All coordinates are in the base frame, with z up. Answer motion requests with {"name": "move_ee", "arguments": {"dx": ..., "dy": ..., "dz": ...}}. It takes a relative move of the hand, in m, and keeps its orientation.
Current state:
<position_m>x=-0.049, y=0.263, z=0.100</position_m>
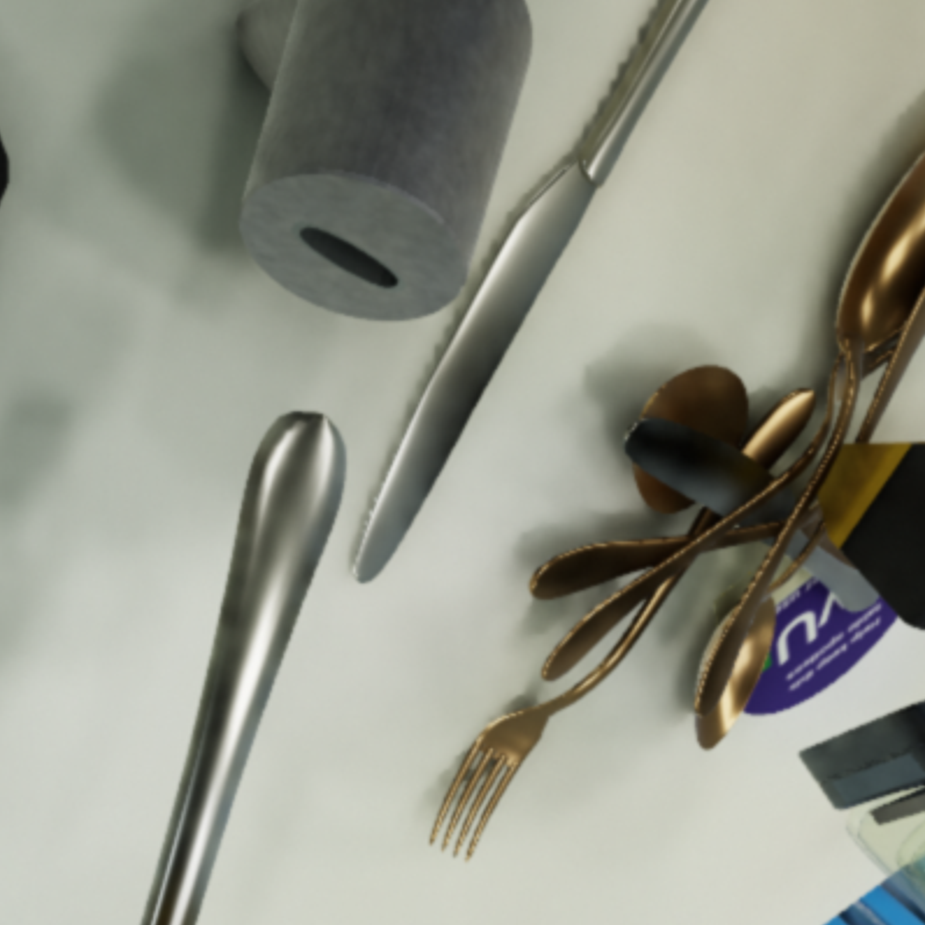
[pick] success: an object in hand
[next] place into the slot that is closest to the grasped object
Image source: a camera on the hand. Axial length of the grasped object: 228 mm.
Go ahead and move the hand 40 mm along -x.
{"name": "move_ee", "arguments": {"dx": -0.040, "dy": 0.000, "dz": 0.000}}
